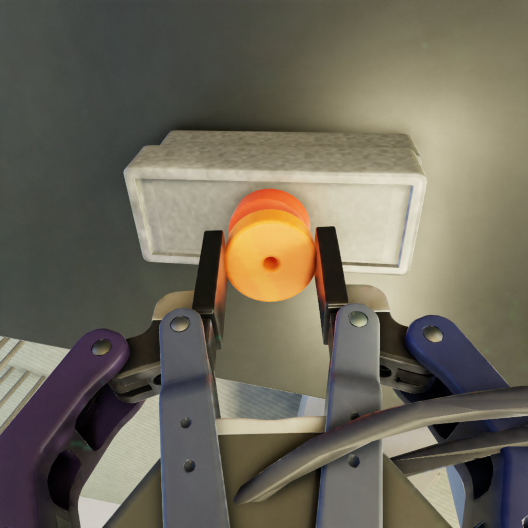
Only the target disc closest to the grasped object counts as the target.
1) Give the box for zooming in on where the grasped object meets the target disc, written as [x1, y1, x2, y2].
[160, 120, 350, 310]
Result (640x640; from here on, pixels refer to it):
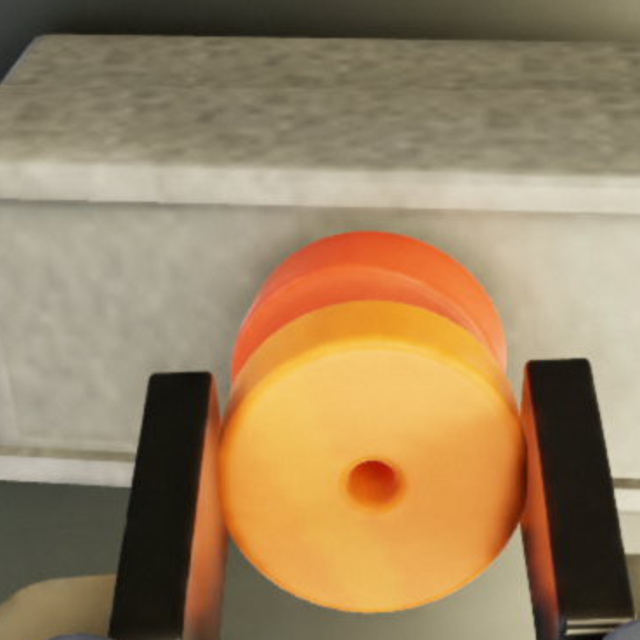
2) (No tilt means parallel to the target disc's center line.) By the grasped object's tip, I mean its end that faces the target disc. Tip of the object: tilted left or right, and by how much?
Left by 7.1°
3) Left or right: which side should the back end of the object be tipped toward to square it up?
Left
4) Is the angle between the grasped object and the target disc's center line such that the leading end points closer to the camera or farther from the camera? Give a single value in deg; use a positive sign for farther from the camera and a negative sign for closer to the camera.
+5.6
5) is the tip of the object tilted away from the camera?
yes
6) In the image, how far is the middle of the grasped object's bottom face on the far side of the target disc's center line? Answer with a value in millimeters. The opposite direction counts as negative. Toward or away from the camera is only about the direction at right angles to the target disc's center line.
-2.2
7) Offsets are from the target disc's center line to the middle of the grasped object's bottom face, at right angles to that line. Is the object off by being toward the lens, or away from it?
Toward the lens, 2.2 mm.
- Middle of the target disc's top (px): (363, 394)
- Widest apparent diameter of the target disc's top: 274 px
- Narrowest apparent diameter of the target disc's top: 237 px
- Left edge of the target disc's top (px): (229, 359)
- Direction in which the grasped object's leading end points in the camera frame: [0.00, -0.49, 0.87]
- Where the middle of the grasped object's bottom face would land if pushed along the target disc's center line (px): (383, 384)
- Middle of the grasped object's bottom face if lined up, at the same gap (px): (348, 447)
